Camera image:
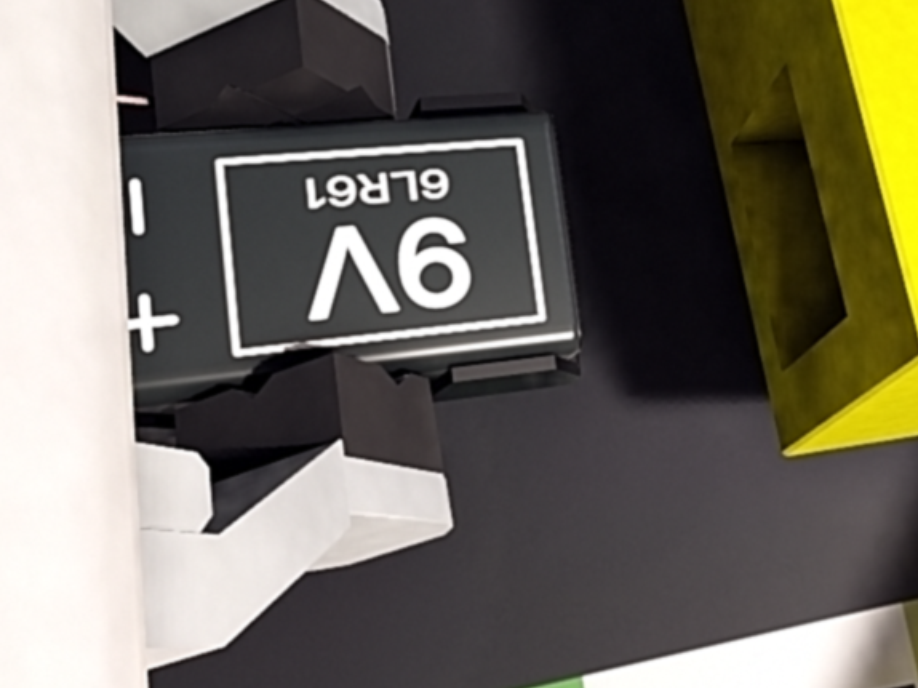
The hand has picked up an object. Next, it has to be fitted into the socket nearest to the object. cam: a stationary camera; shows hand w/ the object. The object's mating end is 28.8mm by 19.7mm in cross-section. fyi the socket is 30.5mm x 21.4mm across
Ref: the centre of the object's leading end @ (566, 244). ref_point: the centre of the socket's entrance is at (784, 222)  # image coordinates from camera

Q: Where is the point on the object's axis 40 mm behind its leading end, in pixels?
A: (164, 283)
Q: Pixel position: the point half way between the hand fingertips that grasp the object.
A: (369, 280)
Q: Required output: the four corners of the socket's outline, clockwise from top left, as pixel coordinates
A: (786, 62), (847, 316), (781, 372), (730, 143)
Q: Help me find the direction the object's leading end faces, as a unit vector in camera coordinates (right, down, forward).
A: [0.93, -0.09, 0.35]
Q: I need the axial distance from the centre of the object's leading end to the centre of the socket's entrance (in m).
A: 0.026 m
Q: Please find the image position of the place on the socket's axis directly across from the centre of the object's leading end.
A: (565, 240)
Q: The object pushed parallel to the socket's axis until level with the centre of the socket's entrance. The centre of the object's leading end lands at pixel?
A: (785, 225)
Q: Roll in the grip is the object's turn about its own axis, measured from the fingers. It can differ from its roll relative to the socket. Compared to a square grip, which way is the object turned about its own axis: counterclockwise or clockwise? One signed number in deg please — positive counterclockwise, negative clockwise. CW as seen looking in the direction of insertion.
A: -11
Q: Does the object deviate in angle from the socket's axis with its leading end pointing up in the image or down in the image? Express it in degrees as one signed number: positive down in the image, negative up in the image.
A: -1
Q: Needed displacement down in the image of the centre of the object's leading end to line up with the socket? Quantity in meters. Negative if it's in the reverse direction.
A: 0.000
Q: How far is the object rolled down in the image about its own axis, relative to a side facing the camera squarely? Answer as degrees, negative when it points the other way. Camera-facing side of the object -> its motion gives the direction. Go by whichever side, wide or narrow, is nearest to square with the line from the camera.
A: -11
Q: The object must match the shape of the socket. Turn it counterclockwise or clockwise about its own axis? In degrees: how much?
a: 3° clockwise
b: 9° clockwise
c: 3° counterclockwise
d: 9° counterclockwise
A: d
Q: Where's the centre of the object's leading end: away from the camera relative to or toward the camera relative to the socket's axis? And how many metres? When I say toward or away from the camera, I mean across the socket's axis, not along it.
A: 0.000 m
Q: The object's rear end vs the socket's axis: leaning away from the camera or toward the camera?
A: Away
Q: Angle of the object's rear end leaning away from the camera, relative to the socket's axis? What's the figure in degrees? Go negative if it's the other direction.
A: +3
